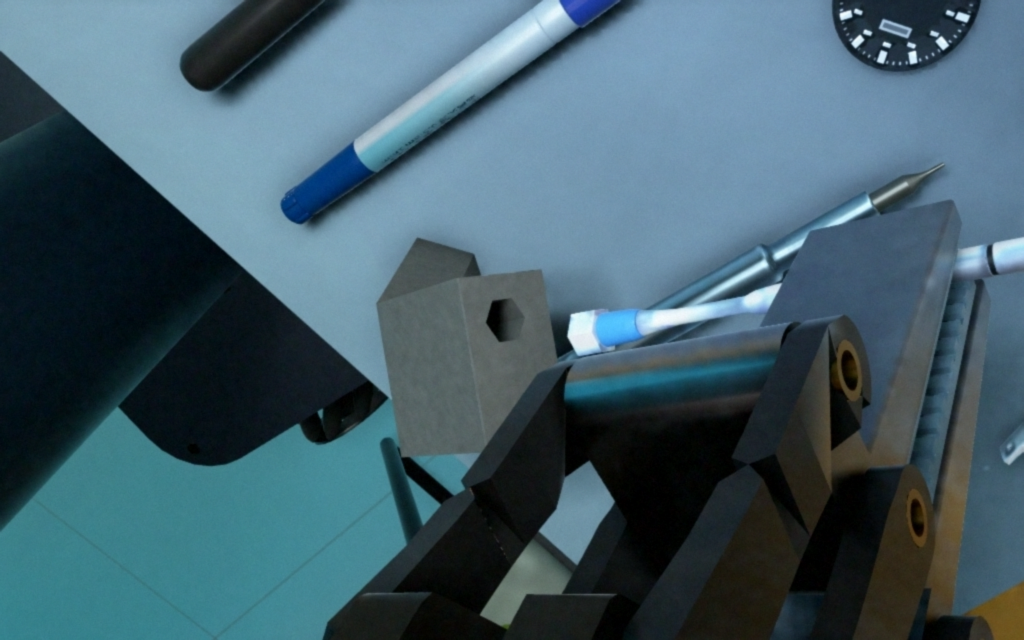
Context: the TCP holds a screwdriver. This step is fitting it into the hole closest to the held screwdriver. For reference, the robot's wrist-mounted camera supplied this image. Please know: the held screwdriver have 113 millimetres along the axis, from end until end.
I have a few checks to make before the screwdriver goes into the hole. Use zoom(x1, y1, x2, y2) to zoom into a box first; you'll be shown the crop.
zoom(440, 190, 790, 540)
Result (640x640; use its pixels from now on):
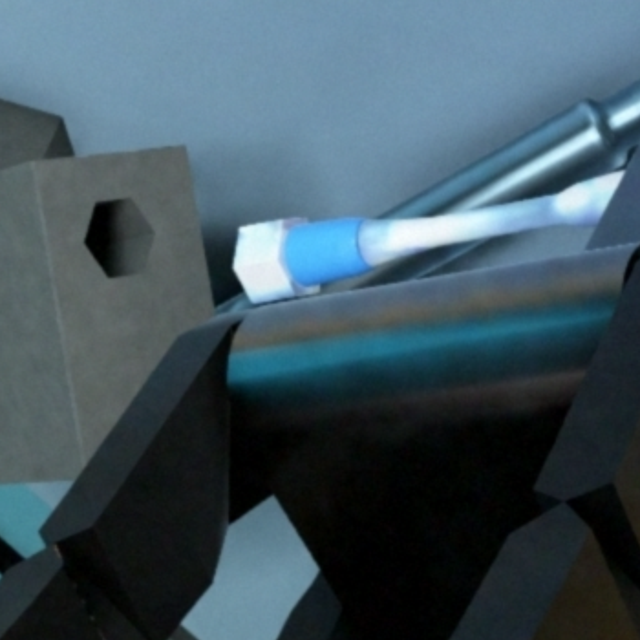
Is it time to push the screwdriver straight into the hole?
No. Swing the screwdriver's tail end 16 deg to the near side, pivoting on its leading end. Shift the screwdriver 6.2 mm toward the top of the picture and 1.5 mm to the near side. Then push it straight in.
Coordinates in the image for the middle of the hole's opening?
[119, 237]
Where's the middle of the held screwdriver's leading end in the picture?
[257, 264]
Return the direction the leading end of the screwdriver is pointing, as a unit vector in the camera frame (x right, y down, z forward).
[-0.77, 0.16, 0.62]
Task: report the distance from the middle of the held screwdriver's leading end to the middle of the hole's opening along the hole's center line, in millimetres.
22.0
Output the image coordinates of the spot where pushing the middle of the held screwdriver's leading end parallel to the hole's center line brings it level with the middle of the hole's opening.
[141, 287]
